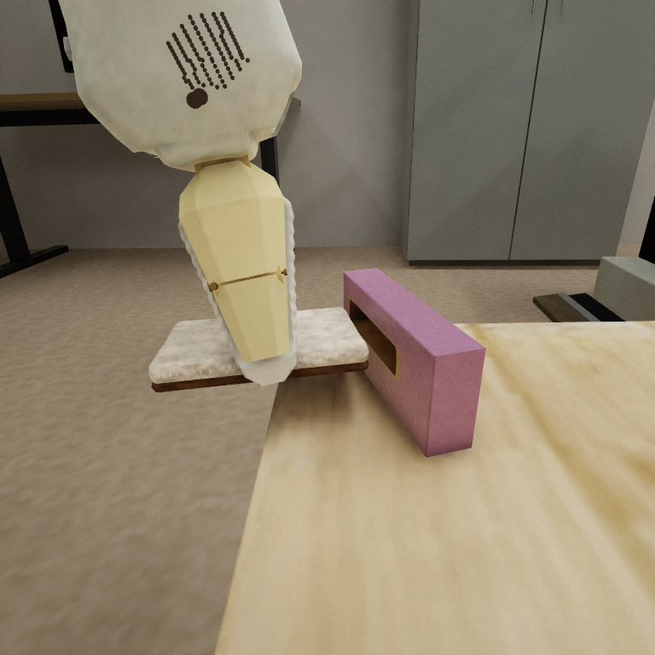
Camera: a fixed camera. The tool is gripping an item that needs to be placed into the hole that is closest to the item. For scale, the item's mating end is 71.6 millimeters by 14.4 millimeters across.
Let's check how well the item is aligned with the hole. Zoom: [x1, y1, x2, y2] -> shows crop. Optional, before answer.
[170, 180, 490, 500]
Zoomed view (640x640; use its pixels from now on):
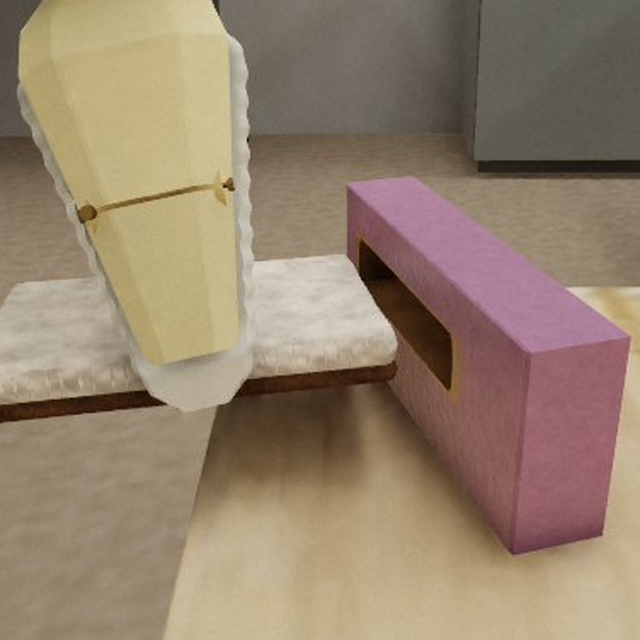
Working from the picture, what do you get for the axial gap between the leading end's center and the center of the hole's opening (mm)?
7.9
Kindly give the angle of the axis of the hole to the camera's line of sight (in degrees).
71
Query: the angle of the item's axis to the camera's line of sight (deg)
80
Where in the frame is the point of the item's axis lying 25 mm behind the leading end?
(286,317)
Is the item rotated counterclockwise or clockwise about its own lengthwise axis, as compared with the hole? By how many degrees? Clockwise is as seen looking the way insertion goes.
6° counterclockwise
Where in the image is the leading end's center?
(373,309)
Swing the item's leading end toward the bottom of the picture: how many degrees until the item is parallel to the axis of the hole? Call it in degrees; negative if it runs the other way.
-2
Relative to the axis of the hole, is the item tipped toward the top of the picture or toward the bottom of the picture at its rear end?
Up
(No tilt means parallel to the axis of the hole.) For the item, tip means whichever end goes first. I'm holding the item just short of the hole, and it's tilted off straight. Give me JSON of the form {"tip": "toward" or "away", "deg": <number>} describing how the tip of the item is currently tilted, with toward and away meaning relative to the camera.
{"tip": "toward", "deg": 7}
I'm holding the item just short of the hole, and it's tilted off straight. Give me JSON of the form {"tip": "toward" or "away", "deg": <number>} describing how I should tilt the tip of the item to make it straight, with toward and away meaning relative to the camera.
{"tip": "away", "deg": 7}
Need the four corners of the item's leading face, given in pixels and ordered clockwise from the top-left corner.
(350,254), (401,329), (402,378), (352,293)
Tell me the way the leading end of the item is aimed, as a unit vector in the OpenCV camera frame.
[0.99, -0.09, 0.12]
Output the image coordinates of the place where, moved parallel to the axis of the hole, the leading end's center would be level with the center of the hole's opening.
(399,305)
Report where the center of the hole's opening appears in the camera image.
(399,305)
